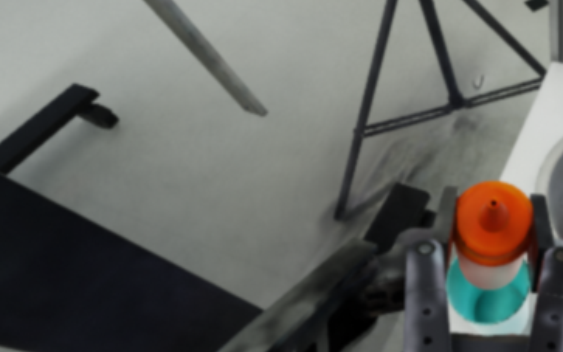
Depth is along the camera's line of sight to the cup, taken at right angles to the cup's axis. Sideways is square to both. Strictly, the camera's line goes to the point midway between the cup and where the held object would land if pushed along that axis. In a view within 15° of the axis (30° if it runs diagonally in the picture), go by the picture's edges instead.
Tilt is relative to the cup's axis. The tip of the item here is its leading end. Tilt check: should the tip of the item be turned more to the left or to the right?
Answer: right
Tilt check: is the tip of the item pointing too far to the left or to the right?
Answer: left
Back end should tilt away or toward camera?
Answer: away
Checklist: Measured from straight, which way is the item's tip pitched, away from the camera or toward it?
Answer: The tip is pitched 14° away from the camera.
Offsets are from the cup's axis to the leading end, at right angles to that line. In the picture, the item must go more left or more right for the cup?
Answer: More left
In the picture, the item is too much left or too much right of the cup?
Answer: Too much right
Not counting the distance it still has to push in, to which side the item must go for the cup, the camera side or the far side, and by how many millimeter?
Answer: To the camera side, 9.1 mm.
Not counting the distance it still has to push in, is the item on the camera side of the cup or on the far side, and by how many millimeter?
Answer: On the far side, 9.1 mm.
